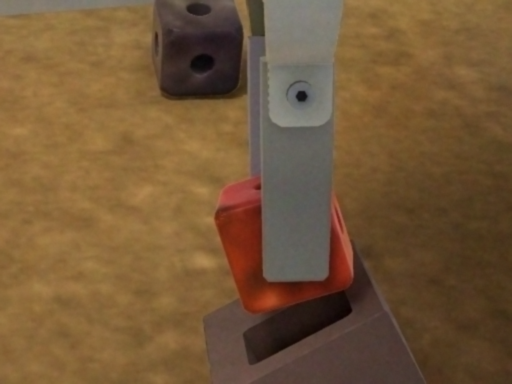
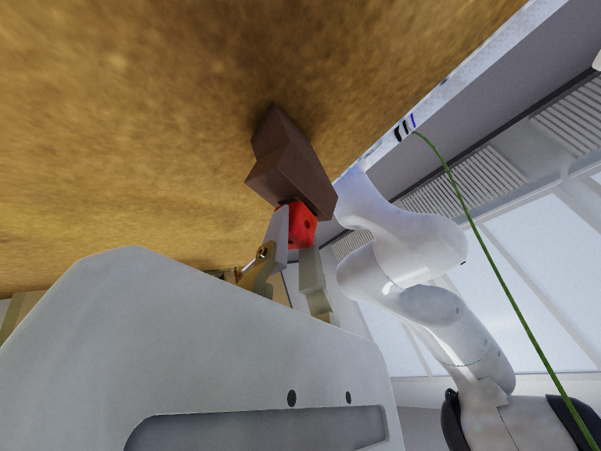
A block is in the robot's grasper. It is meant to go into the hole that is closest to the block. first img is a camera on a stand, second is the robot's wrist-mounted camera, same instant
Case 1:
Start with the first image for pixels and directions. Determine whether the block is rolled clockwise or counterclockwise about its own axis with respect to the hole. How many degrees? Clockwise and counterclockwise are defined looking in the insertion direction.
Clockwise, 6.8°
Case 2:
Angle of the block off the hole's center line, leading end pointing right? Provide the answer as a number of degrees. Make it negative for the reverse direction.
-10.1
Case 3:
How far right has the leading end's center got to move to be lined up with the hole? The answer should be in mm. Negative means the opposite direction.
-6.7
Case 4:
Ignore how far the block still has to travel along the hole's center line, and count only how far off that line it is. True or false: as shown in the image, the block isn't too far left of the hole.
True
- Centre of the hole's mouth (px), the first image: (296, 322)
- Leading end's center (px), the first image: (302, 287)
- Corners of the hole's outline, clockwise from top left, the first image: (242, 331), (340, 280), (353, 313), (249, 367)
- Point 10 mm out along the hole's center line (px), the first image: (280, 294)
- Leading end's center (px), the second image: (297, 213)
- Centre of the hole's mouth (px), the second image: (297, 208)
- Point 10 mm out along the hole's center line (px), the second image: (293, 216)
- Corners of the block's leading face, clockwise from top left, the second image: (275, 206), (301, 198), (318, 219), (293, 224)
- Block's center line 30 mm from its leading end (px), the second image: (289, 238)
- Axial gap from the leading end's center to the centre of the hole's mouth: 8.2 mm
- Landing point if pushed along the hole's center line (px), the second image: (299, 206)
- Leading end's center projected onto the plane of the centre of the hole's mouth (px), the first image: (314, 310)
